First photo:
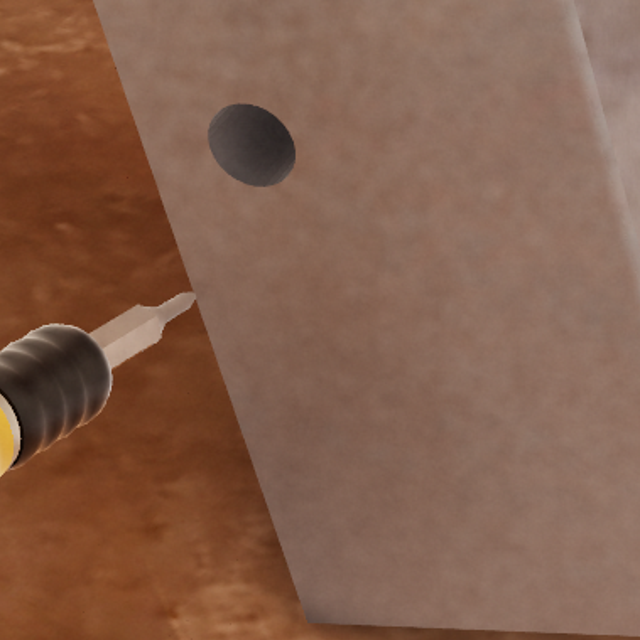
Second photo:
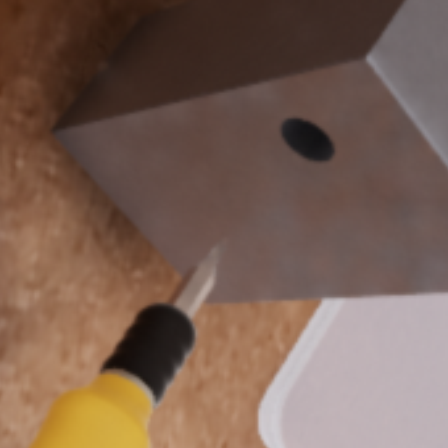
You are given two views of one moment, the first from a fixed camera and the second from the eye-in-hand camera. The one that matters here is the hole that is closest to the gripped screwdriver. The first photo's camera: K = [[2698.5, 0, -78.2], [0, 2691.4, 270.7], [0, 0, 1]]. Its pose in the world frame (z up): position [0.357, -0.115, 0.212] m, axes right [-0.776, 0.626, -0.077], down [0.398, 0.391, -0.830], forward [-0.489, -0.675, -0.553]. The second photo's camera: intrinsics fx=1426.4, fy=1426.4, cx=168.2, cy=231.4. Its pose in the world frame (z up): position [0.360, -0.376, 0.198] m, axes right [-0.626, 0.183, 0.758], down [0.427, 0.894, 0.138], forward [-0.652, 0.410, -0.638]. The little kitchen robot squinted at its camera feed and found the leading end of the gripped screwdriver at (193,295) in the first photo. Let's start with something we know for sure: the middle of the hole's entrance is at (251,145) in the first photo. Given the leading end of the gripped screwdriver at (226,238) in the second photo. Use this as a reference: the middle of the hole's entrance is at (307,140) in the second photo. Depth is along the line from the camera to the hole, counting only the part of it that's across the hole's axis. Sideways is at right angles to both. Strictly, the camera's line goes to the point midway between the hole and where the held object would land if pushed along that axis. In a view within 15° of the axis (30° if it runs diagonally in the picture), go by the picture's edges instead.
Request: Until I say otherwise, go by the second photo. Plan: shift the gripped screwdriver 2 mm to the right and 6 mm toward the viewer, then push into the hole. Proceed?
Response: Not yet. Tilt the gripped screwdriver's rear end 13° away from the viewer, pivoting on its leading end. Then make that move, and guide it straight in.
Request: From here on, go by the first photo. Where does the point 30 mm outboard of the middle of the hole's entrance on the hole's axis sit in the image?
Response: (125,294)
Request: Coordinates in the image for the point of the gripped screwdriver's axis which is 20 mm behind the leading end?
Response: (77,366)
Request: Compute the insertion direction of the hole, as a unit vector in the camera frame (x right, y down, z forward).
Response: [0.49, -0.51, 0.70]
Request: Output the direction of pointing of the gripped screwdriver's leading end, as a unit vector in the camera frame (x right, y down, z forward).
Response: [0.62, -0.33, 0.71]
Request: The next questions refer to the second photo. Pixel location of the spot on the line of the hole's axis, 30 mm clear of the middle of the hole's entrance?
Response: (215,275)
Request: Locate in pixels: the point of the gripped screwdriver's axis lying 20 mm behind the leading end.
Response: (171,321)
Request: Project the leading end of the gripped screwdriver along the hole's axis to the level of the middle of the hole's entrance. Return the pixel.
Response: (287,149)
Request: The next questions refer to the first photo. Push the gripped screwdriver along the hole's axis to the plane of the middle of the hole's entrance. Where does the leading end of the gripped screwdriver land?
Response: (276,193)
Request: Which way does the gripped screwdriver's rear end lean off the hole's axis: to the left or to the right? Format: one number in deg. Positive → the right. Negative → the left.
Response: -13
